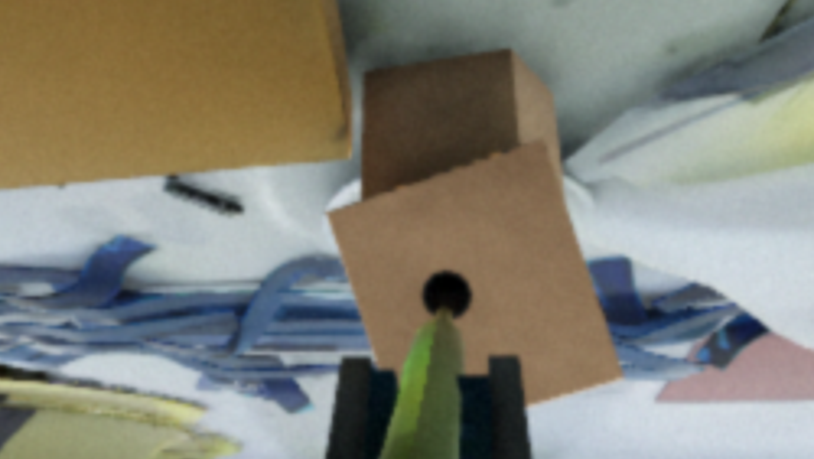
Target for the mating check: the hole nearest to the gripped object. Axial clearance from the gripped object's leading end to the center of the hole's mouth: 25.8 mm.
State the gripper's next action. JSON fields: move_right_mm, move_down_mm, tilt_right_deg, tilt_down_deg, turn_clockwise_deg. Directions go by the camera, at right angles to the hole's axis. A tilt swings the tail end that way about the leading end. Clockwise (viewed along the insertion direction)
{"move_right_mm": 0.2, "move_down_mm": -0.1, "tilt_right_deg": 1, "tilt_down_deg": 0, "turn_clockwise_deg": 0}
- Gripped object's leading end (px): (443, 315)
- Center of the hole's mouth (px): (446, 295)
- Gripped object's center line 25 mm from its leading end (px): (438, 344)
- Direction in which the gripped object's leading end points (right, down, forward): [0.13, -0.05, 0.99]
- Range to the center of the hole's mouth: 16.8 cm
